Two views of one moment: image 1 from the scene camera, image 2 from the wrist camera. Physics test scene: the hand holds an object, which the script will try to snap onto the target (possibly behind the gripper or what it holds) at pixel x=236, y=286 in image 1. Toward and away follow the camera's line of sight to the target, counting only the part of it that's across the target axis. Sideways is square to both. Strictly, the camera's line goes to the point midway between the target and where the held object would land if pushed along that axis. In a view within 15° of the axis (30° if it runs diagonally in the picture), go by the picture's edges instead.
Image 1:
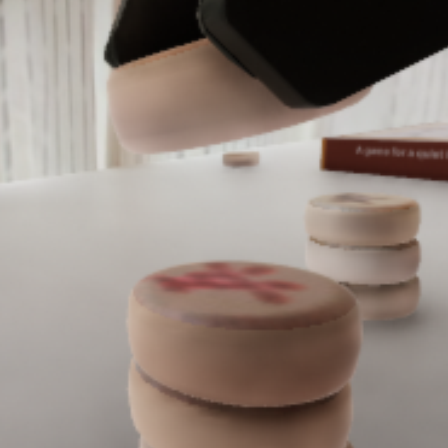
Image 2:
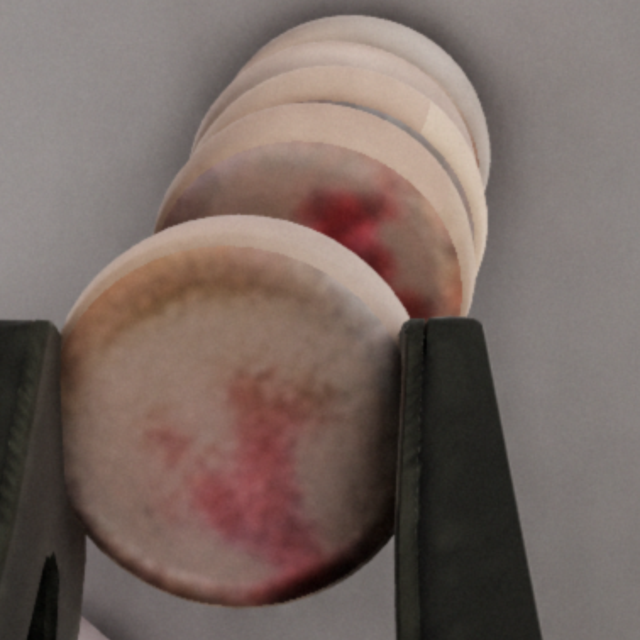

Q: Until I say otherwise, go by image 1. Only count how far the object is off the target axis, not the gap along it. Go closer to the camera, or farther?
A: Farther.
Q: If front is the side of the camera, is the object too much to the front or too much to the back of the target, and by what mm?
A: Too much to the front, 2.1 mm.
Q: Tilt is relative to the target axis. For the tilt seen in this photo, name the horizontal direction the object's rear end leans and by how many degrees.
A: Left, 11°
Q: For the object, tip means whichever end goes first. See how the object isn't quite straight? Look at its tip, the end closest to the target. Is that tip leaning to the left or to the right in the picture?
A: Right
